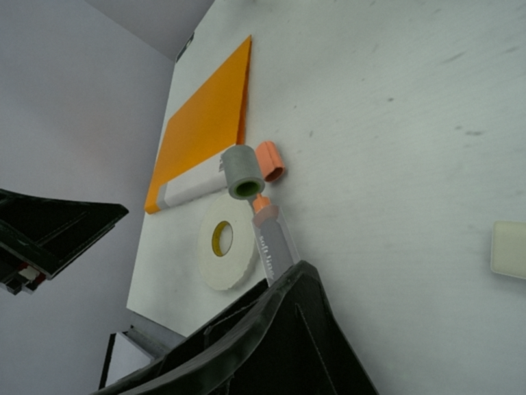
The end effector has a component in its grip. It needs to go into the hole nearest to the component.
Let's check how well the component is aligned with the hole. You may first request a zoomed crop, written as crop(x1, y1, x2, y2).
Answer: crop(210, 160, 310, 260)
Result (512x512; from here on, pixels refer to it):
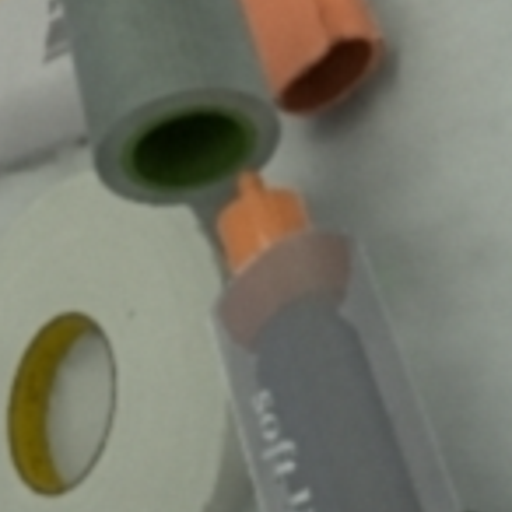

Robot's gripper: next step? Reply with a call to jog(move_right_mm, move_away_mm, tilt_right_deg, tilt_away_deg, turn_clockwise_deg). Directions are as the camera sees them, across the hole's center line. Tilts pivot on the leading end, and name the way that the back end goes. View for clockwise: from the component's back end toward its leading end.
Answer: jog(-6.7, -2.3, -1, -2, 0)
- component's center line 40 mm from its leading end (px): [335, 445]
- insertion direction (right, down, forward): [-0.25, -0.80, 0.54]
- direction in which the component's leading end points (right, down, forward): [-0.27, -0.81, 0.51]
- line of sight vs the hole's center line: 54°
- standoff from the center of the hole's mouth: 4.6 mm
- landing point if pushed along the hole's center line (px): [239, 146]
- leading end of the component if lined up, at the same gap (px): [196, 177]
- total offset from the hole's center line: 7.1 mm
